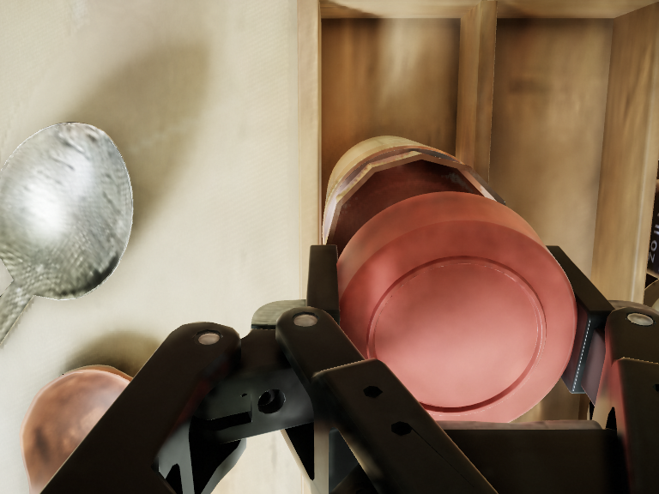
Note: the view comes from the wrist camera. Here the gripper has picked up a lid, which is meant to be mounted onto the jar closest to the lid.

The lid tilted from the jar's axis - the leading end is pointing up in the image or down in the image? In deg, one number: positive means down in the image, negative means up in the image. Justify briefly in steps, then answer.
Leading end at [440, 299]
20 mm back along its center line: [456, 339]
If it were straight, that would be at [456, 324]
The difference has a component of 14.9 px down in the image
At about 4.32 px/mm, that's 14.9 / 4.32 = 3.4 mm
Its back end leans asin(3.4 / 20) = 10° that way, so its leading end points up in the image
So: -10
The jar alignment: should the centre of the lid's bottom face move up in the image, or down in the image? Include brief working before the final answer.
Leading end at [440, 299], jar at [419, 249]
Gap along the axis ≈ 8.8 mm
Pushed straight on, it lands at [435, 290]
Its miss has a component of 40.1 px down in the image
Scale that way ≈ 3.69 px/mm
Offset = 40.1 / 3.69 = 10.9 mm
So: Up
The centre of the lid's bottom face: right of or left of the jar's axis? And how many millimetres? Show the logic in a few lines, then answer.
Leading end at [440, 299], jar at [419, 249]
Gap along the axis ≈ 8.8 mm
Pushed straight on, it lands at [435, 290]
Its miss has a component of 16.5 px right
Scale that way ≈ 3.79 px/mm
Offset = 16.5 / 3.79 = 4.4 mm
So: Right, 4.4 mm
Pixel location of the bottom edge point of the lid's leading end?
[433, 394]
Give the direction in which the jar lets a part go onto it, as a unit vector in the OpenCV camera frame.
[0.01, -0.20, 0.98]
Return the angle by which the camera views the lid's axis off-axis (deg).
28 degrees
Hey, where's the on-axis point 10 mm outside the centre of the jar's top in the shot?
[425, 258]
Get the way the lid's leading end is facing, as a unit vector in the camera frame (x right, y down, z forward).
[-0.01, -0.36, 0.93]
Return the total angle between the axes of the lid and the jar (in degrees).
10 degrees
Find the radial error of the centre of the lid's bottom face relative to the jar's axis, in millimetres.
11.7 mm
